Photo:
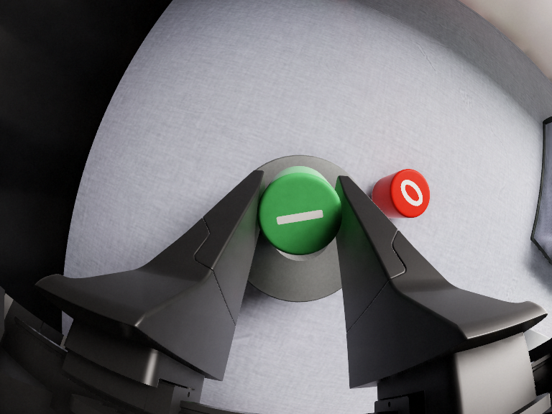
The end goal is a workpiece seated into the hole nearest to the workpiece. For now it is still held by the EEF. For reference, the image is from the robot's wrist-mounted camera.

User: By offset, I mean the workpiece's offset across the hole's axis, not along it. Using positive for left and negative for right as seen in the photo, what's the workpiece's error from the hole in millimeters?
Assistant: +1.7 mm
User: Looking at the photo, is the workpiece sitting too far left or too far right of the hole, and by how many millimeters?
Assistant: Too far left, 1.7 mm
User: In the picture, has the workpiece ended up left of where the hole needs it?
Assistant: Yes
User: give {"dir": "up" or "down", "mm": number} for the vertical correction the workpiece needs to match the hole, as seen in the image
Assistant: {"dir": "down", "mm": 14.1}
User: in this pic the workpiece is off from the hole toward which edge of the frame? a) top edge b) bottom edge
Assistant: a
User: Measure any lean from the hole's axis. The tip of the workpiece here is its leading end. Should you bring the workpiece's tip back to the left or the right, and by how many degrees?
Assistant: The left, 5°
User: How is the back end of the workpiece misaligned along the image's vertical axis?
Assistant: Tilted down
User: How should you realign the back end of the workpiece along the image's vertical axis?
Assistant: Tilt it up
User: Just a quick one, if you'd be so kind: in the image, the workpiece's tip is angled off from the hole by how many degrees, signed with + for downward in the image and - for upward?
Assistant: -17°
